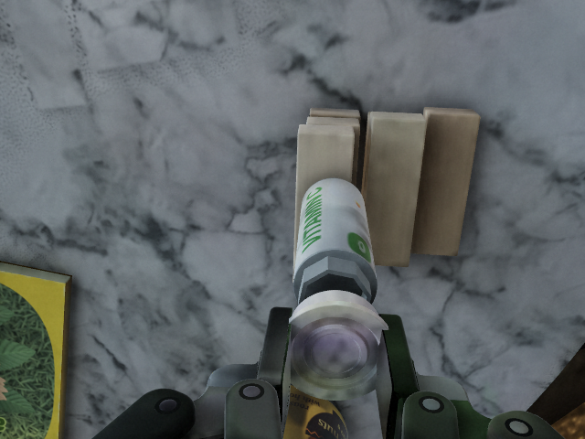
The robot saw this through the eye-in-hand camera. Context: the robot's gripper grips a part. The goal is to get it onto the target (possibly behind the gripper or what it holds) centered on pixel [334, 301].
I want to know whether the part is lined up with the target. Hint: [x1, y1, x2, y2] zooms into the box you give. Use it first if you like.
[240, 230, 420, 410]
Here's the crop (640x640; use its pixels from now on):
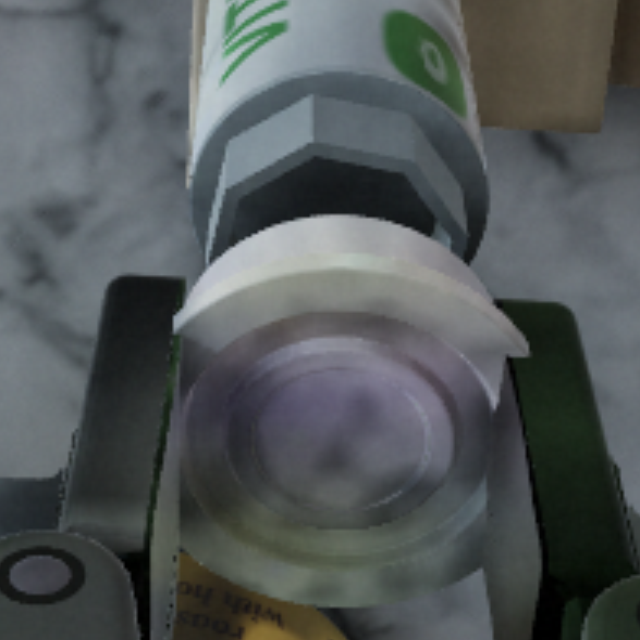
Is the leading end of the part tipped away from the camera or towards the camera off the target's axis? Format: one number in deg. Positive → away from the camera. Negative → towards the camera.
-2
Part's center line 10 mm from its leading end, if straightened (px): (340, 418)
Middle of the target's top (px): (335, 256)
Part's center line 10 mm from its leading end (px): (340, 422)
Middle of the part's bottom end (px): (338, 351)
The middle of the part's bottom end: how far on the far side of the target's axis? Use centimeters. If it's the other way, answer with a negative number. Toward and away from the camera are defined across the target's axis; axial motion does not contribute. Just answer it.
0.52
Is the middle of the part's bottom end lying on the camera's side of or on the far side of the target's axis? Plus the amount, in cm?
0.52 cm to the far side
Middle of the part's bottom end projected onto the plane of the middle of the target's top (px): (337, 306)
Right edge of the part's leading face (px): (505, 349)
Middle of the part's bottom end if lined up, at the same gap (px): (336, 300)
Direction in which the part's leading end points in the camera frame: [0.06, -0.43, 0.90]
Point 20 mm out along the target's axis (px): (337, 386)
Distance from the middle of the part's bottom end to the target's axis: 0.52 cm
